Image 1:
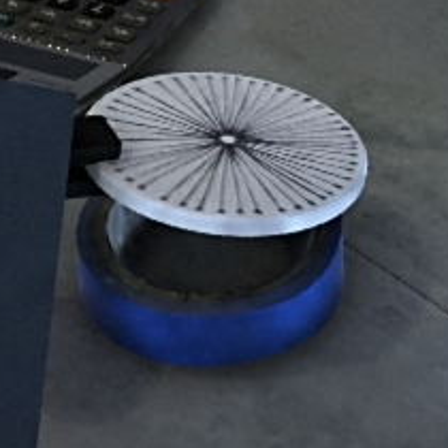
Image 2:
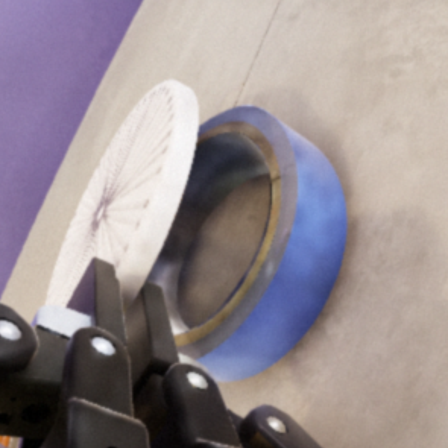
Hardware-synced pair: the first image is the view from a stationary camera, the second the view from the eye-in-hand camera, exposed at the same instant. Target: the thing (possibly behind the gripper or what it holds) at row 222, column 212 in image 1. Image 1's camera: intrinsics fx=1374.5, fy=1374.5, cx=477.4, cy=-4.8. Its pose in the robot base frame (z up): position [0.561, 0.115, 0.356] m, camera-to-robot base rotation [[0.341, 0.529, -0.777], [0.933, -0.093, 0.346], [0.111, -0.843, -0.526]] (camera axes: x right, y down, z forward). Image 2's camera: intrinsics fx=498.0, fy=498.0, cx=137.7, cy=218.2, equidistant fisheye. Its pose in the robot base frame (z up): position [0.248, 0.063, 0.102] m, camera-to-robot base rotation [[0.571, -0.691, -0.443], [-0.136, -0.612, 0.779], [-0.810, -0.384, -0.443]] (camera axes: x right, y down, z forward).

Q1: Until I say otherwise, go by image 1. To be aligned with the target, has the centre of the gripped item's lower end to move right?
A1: no

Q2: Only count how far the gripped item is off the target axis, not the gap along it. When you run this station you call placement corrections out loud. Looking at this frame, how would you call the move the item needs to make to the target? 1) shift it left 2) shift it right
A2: 1

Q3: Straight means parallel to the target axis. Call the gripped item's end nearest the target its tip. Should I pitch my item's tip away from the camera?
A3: Yes.

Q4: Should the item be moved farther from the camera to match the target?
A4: No

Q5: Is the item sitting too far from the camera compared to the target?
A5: Yes
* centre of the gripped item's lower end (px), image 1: x=225, y=157
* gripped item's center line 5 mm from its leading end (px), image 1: x=227, y=145
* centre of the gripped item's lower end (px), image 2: x=120, y=222
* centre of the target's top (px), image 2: x=190, y=228
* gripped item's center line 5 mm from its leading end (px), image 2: x=107, y=216
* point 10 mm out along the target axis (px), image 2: x=167, y=217
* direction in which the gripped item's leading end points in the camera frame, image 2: [0.88, 0.40, 0.28]
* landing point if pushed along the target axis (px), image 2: x=162, y=241
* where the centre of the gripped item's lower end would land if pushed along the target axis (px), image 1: x=224, y=195
